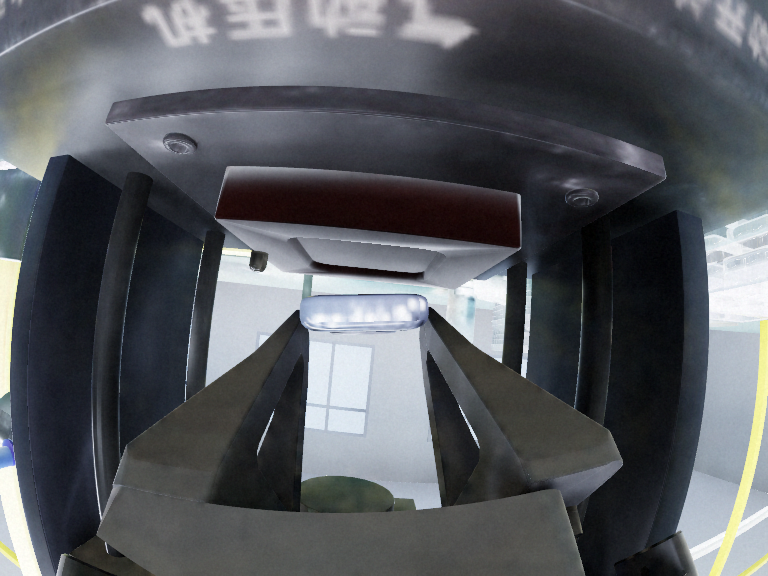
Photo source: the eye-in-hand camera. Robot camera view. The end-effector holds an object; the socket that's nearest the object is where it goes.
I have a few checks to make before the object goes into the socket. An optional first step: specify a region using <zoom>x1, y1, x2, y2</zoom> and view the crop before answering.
<zoom>240, 100, 560, 420</zoom>
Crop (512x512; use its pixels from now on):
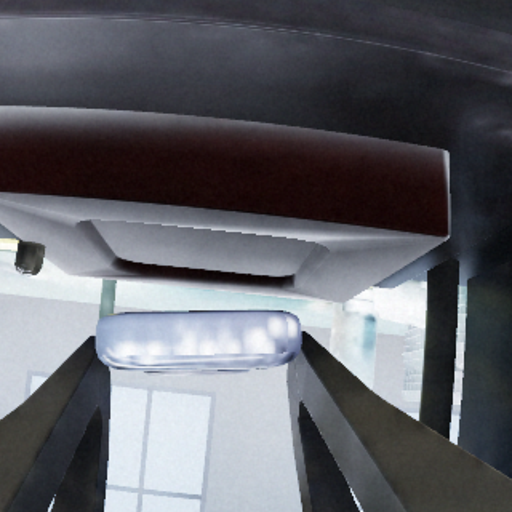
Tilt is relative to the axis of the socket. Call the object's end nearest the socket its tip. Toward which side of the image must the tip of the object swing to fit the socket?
Right
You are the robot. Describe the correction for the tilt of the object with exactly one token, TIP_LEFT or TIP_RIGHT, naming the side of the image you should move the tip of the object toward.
TIP_RIGHT
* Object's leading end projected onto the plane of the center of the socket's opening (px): [202, 261]
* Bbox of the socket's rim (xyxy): [64, 216, 339, 291]
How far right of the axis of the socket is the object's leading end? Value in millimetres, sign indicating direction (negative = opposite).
0.0
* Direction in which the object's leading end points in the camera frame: [-0.03, -0.99, 0.12]
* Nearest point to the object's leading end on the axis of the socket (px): [196, 320]
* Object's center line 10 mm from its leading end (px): [197, 368]
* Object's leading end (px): [196, 320]
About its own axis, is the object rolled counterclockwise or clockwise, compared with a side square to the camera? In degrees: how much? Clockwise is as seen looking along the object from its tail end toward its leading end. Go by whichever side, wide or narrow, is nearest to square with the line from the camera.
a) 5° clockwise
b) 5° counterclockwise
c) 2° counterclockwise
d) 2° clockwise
d
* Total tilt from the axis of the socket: 7°
